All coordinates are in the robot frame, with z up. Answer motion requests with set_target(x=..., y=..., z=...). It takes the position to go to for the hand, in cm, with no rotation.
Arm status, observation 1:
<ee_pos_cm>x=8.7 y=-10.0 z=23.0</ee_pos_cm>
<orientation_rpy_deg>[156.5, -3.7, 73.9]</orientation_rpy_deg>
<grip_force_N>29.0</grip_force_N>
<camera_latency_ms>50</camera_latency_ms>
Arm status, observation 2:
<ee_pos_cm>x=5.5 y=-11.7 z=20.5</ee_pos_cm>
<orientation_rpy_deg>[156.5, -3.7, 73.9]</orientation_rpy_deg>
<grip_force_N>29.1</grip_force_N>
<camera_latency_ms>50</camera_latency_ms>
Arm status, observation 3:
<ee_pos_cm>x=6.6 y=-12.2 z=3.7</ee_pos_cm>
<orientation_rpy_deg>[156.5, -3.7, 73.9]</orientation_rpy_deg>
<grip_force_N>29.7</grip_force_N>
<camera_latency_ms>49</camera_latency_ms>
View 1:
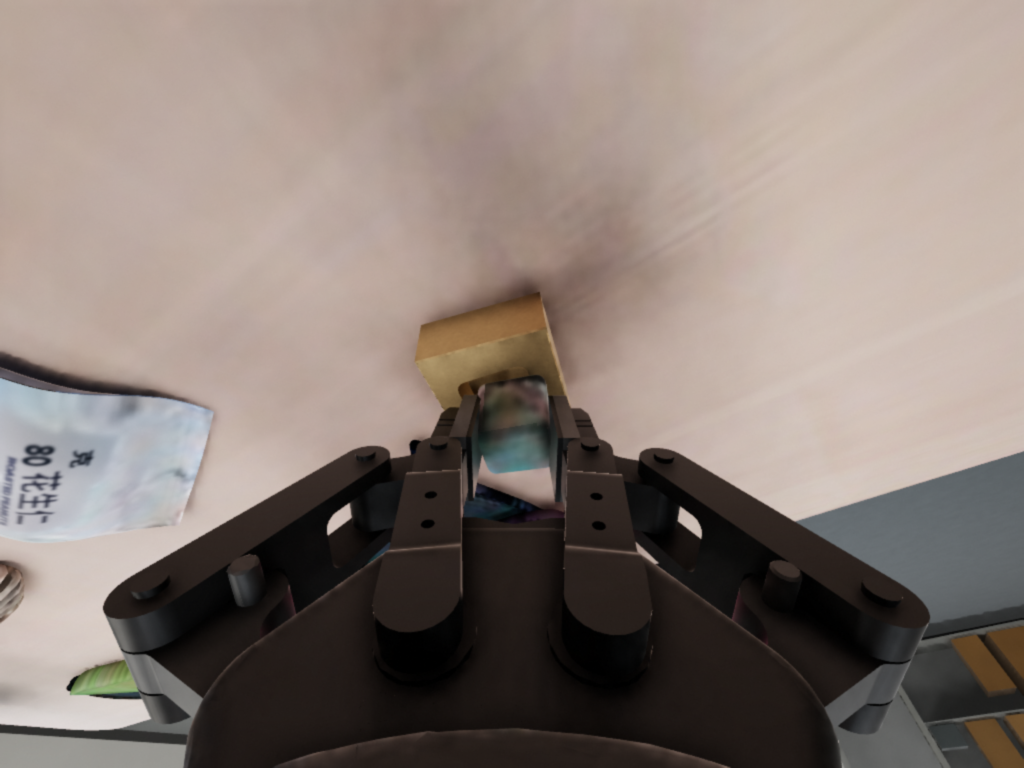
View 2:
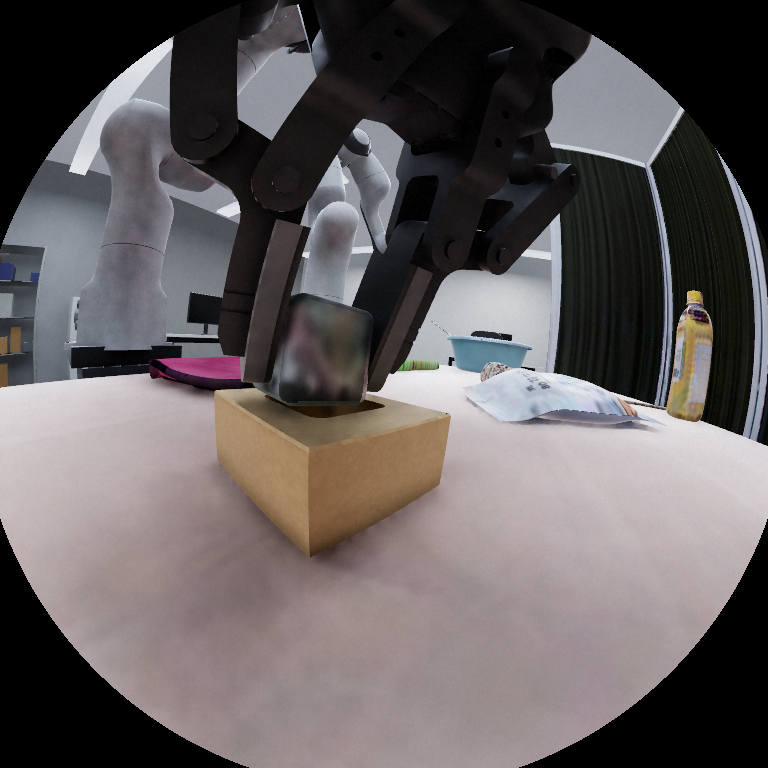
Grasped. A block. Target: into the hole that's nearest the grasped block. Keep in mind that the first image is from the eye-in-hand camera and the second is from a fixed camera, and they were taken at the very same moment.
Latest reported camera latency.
49 ms
